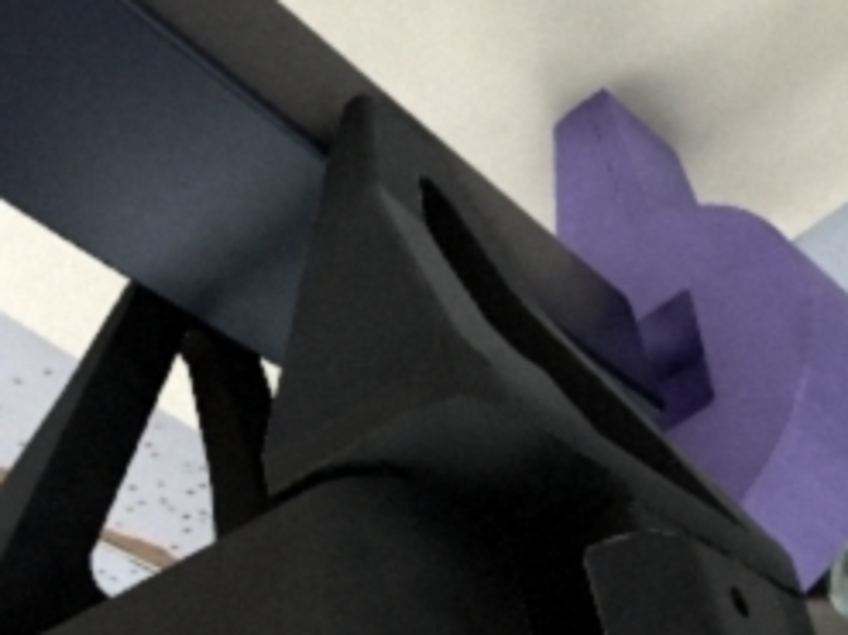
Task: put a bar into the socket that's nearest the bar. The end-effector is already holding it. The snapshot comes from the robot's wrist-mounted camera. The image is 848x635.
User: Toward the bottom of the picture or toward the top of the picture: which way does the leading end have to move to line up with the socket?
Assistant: Up
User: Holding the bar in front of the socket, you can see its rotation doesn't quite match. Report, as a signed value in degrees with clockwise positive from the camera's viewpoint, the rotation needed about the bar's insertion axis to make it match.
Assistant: +3 degrees
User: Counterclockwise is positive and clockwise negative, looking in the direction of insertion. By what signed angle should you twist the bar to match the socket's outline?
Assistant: -3°
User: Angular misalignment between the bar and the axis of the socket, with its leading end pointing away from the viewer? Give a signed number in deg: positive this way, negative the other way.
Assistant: +13
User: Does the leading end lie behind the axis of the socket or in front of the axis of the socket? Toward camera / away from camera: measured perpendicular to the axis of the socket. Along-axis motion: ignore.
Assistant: Behind
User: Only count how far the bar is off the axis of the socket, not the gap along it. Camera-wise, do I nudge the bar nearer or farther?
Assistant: nearer
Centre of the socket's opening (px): (624,390)
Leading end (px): (571,397)
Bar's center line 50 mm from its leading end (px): (399,279)
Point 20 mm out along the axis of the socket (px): (551,340)
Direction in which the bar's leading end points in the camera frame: [0.56, 0.51, 0.65]
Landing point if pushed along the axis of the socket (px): (594,412)
